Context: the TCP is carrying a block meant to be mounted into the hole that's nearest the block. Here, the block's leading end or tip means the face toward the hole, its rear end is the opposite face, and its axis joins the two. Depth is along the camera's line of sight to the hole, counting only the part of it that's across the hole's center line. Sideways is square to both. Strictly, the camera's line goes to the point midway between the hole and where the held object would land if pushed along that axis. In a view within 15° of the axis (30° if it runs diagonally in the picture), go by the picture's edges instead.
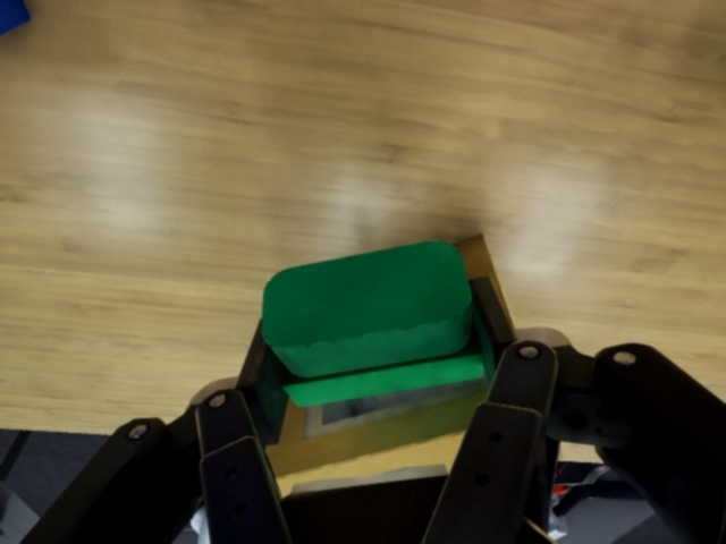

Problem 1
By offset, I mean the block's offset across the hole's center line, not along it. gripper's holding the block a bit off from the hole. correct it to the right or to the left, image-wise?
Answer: to the right
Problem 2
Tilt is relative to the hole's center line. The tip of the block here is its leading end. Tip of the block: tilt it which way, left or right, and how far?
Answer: 8° to the right
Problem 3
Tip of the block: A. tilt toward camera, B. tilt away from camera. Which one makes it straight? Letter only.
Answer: A
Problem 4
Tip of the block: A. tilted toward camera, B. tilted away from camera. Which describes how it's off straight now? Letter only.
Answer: B
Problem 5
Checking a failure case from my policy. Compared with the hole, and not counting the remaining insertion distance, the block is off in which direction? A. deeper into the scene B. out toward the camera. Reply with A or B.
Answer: B
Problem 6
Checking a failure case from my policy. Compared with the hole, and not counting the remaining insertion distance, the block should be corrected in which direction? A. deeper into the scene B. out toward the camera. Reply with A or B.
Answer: A
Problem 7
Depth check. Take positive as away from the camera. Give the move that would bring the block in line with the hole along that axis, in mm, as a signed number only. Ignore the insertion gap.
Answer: +1.5
